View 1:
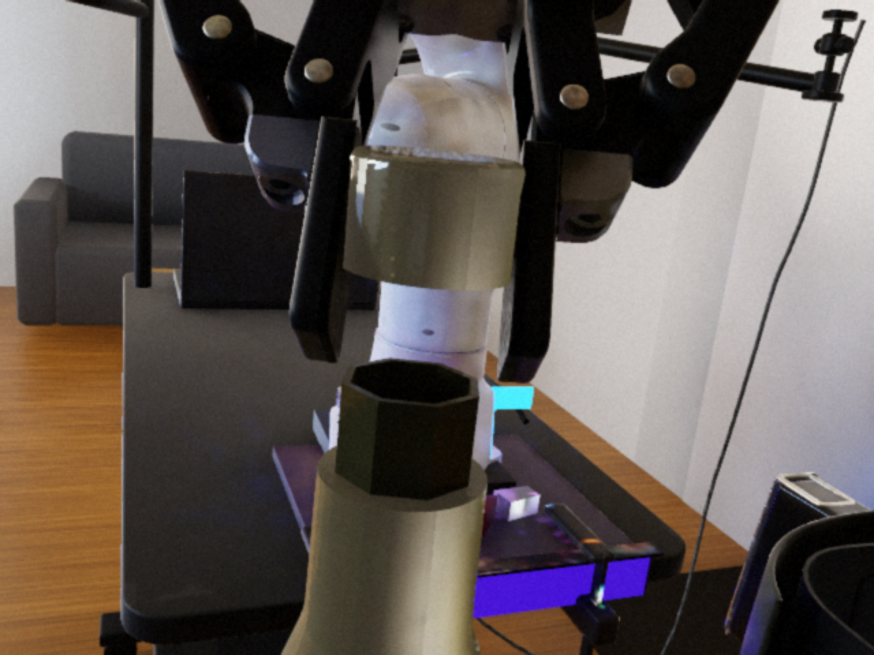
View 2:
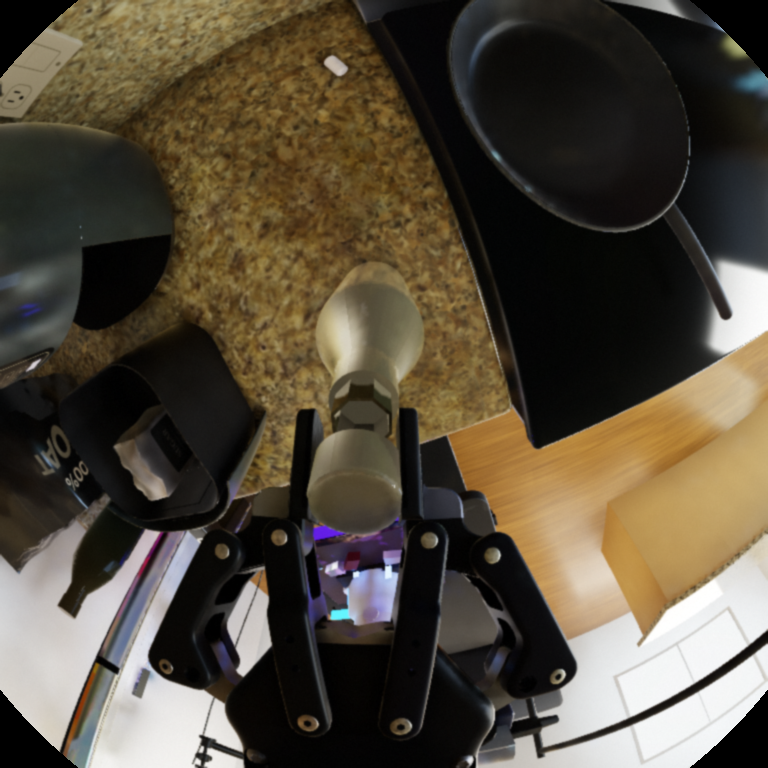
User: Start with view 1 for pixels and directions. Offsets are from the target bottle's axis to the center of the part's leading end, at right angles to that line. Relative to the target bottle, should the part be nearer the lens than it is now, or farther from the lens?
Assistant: Nearer
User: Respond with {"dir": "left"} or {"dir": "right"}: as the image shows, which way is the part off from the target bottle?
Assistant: {"dir": "right"}
